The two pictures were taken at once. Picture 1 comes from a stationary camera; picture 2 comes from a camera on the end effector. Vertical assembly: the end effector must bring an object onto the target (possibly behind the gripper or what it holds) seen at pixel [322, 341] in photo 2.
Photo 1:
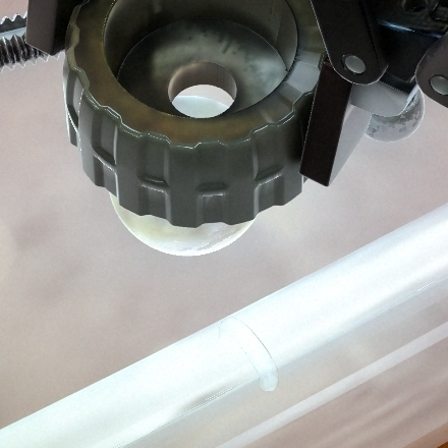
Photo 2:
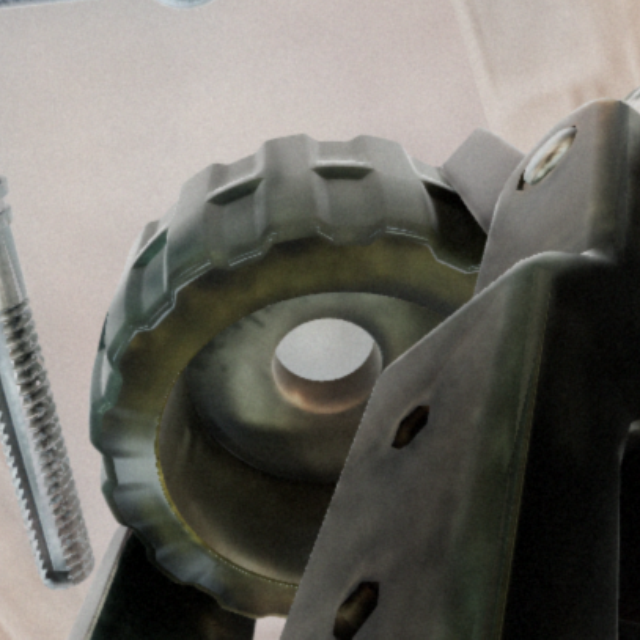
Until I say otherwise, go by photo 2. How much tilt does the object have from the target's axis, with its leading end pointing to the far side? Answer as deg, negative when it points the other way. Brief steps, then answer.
If it were straight, the object would be seen about 24° from end-on
It's seen about 28° from end-on
Its back end leans 28 - 24 = 4° to the far side, so its leading end points to the near side
=> -4

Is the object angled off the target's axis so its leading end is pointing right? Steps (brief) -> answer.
Leading end at (322, 333)
20 mm back along its center line: (332, 409)
If it were straight, that would be at (318, 398)
The difference has a component of 14.5 px right
At about 8.0 px/mm, that's 14.5 / 8.0 = 1.8 mm
Its back end leans asin(1.8 / 20) = 5° that way, so its leading end points left
=> No

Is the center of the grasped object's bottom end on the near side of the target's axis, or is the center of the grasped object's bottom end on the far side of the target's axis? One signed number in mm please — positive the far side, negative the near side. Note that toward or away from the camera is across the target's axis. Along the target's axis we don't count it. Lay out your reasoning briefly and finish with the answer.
Photo 2: leading end at (322, 333), target at (322, 341)
Photo 1: leading end at (203, 114), target at (190, 125)
Let g be the gap along the axis, d the offset away from photo 2's camera, and s the offset to the right in photo 2
s ≈ -0.1 mm
In photo 2 it looks -1.2 mm out along the axis: 0.41 g + 0.91 d = -1.2
In photo 1 it looks 2.5 mm out along the axis: 0.64 g - 0.15 d - 0.76 s = 2.5
Solving: g = 3.1 mm, d = -2.7 mm
=> -2.7
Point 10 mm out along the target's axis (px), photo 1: (192, 96)
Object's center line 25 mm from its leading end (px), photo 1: (200, 49)
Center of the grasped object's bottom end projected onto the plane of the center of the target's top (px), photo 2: (323, 325)
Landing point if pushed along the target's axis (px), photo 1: (202, 123)
